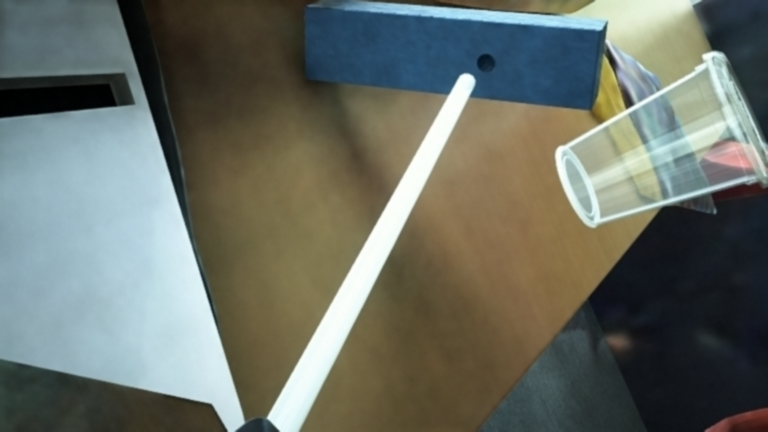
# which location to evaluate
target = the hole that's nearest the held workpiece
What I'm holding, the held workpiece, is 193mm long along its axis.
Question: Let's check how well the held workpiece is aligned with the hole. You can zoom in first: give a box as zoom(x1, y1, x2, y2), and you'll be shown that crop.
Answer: zoom(420, 20, 520, 120)
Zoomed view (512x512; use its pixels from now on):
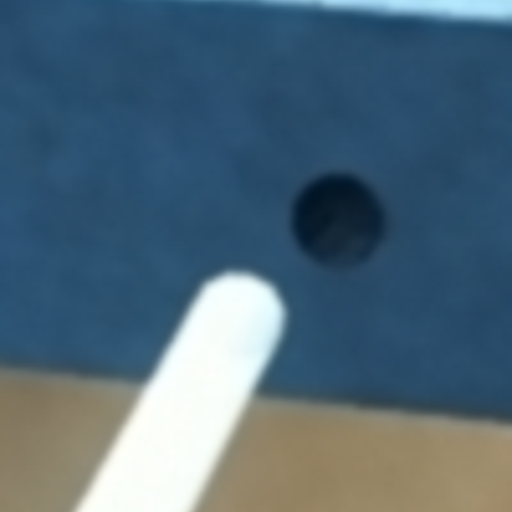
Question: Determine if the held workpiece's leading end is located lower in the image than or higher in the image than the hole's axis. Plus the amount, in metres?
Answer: lower, 0.0005 m
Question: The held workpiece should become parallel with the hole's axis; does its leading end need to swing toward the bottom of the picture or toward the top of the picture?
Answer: down
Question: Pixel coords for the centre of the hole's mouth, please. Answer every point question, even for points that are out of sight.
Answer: (337, 221)
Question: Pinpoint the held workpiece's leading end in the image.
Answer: (239, 317)
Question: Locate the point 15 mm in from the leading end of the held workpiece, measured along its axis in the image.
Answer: (190, 408)
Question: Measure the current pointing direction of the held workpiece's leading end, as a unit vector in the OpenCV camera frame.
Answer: [0.28, -0.51, 0.81]
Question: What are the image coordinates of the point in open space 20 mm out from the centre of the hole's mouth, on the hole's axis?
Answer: (268, 282)
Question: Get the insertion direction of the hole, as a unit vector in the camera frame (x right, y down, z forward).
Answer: [0.34, -0.37, 0.86]
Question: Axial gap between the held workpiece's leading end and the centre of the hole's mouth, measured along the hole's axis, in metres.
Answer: 0.0282 m
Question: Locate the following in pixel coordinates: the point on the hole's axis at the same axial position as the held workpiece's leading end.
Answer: (237, 309)
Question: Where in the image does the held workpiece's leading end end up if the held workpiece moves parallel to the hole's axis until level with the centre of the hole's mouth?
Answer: (338, 228)
